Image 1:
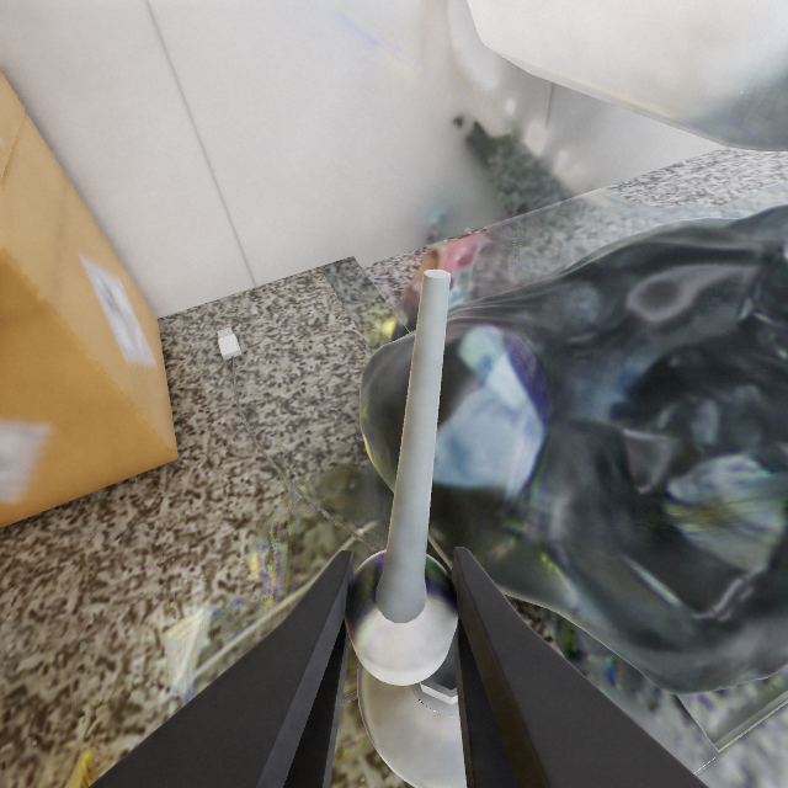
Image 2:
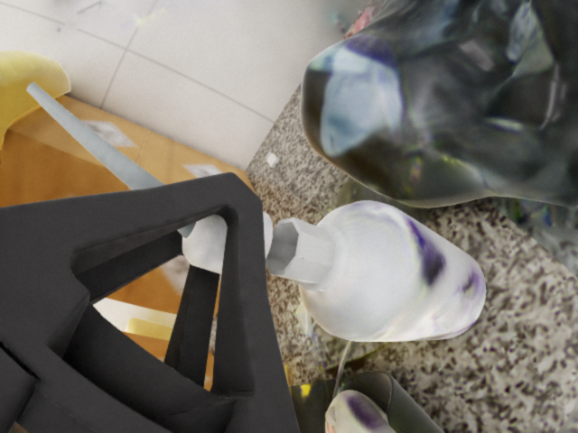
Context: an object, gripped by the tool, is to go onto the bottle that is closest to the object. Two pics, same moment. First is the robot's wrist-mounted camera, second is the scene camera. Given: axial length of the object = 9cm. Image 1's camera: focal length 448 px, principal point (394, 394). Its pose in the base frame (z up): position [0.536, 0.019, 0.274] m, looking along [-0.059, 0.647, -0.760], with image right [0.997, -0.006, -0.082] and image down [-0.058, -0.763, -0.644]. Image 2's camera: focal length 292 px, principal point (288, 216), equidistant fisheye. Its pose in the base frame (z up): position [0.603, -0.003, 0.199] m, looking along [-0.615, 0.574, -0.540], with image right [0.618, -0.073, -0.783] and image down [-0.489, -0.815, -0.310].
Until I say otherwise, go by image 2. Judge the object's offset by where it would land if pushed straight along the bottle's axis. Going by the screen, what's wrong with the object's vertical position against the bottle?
It's low

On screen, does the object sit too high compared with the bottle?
No

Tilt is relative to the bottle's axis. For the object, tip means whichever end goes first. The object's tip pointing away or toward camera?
away

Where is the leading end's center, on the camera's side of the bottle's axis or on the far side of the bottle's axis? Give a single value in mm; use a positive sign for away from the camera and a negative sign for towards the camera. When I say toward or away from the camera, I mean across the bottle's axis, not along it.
11.8

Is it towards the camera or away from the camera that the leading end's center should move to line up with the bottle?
Towards

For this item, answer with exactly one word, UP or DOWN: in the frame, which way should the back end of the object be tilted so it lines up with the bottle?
DOWN

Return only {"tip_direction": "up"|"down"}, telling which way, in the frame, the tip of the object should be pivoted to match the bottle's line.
{"tip_direction": "up"}
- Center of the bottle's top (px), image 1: (448, 649)
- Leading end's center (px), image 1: (401, 625)
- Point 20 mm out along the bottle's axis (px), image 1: (448, 629)
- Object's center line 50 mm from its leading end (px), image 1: (401, 544)
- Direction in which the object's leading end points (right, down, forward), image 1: [0.01, 0.66, 0.75]
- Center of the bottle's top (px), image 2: (281, 246)
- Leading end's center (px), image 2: (250, 245)
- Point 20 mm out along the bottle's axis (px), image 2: (226, 228)
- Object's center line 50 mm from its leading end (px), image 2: (109, 188)
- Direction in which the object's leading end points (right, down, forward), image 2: [0.74, 0.35, 0.57]
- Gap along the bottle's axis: 4.9 mm
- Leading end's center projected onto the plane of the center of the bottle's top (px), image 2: (261, 248)
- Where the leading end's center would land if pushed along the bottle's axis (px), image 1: (402, 630)
